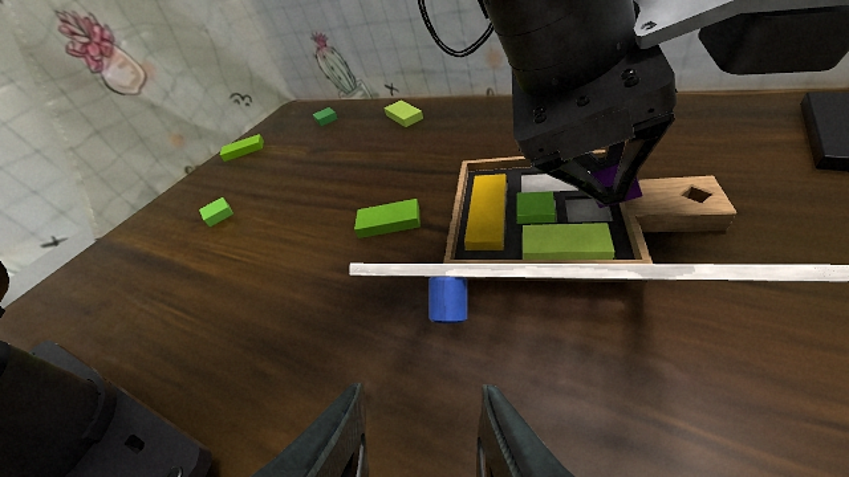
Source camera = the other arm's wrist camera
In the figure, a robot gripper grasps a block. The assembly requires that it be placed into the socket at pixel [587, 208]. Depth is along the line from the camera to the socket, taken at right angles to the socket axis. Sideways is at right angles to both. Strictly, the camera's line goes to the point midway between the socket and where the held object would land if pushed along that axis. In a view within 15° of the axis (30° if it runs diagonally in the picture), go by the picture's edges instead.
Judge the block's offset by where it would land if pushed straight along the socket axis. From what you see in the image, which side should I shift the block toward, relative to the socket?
The left
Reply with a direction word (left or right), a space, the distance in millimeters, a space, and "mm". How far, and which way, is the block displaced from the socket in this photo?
right 16.8 mm
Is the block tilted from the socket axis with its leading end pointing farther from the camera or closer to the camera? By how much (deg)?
14° farther
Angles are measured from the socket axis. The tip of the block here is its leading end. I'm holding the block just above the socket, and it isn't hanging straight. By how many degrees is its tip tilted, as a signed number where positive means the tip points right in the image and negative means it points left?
21°
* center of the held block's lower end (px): (617, 188)
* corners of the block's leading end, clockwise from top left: (594, 181), (634, 168), (643, 196), (599, 209)
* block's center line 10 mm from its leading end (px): (613, 179)
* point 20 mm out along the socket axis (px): (590, 186)
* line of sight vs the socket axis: 49°
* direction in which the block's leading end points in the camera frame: [0.60, 0.53, 0.60]
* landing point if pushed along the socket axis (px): (613, 205)
